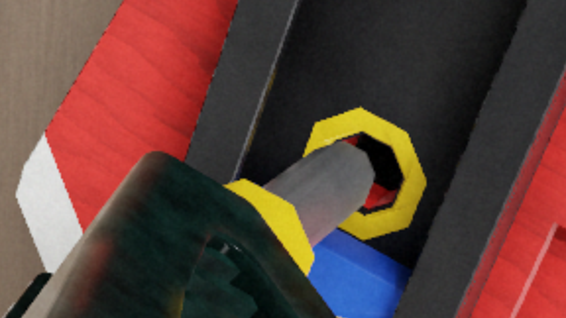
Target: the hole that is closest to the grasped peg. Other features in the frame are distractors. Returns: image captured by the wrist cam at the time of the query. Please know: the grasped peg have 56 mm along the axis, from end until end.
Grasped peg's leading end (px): (348, 169)

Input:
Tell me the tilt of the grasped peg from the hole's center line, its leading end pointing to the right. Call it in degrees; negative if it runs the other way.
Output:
-1
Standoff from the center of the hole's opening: 9.7 mm
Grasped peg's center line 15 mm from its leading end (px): (301, 205)
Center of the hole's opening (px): (361, 174)

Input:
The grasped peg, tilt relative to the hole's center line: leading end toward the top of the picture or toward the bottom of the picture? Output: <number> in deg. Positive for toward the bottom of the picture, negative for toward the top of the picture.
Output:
-1
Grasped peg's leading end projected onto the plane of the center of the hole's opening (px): (377, 148)
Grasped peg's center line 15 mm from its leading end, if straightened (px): (300, 204)
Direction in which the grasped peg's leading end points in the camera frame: [0.39, -0.31, 0.86]

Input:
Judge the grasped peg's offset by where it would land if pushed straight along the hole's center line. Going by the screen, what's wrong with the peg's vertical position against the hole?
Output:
It's high

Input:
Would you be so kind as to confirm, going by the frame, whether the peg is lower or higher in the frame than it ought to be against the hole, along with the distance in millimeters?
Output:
Higher, 4.1 mm
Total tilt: 1°
